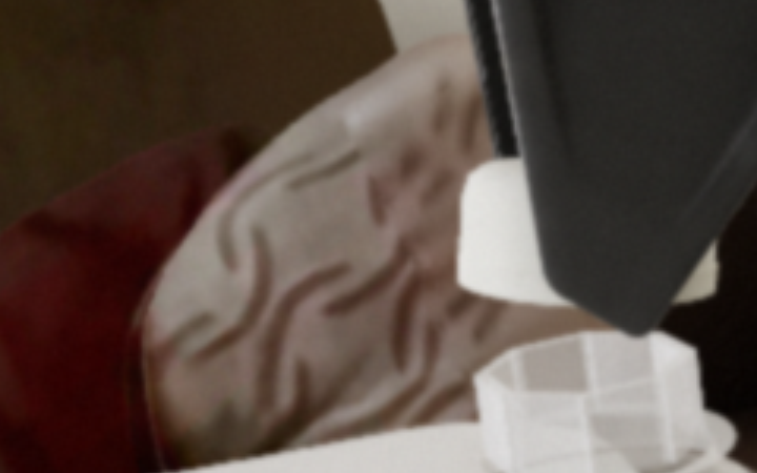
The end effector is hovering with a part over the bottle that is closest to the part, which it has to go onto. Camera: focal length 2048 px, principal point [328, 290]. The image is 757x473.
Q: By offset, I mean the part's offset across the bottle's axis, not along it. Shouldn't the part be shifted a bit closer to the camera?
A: Yes

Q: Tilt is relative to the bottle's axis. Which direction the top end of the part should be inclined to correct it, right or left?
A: It should be inclined to the left.

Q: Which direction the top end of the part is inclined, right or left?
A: It is inclined to the right.

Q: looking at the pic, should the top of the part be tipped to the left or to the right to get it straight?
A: left

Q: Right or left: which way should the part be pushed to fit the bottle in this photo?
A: It should be pushed to the left.

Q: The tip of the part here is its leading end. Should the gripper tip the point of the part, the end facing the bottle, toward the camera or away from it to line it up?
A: Away from it

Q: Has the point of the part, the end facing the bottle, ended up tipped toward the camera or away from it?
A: Toward the camera

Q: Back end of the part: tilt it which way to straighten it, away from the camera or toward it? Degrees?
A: Toward the camera, 4°
